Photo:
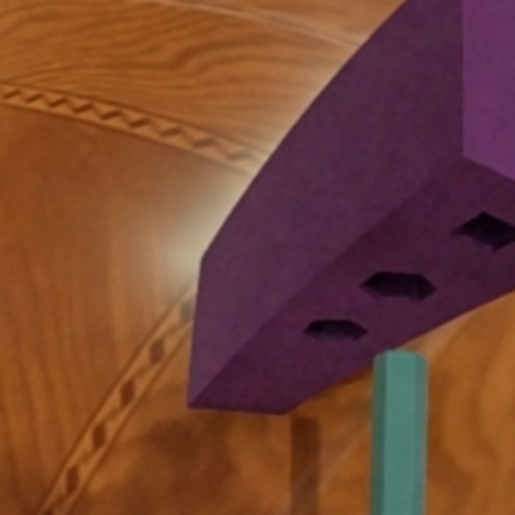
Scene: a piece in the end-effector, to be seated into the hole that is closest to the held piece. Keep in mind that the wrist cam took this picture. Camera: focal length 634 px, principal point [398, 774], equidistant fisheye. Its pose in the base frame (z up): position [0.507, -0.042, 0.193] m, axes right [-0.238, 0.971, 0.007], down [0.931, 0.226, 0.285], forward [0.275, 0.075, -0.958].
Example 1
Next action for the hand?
Shift the piece 2 mm away from the camera. Then push it straight in.
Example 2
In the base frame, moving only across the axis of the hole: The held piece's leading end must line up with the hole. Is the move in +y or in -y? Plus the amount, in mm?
-y, 1 mm
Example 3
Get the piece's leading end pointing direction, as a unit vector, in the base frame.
[-0.98, -0.22, 0.03]
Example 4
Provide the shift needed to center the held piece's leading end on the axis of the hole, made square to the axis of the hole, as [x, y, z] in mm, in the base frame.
[0.2, -0.8, -2.1]
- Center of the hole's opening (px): [398, 287]
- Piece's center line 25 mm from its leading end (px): [397, 500]
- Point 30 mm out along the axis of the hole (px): [392, 445]
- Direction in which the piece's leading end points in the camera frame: [0.02, -0.95, -0.32]
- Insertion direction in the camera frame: [0.03, -0.96, -0.29]
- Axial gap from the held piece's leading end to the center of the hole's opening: 15 mm
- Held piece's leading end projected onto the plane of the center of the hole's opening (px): [403, 282]
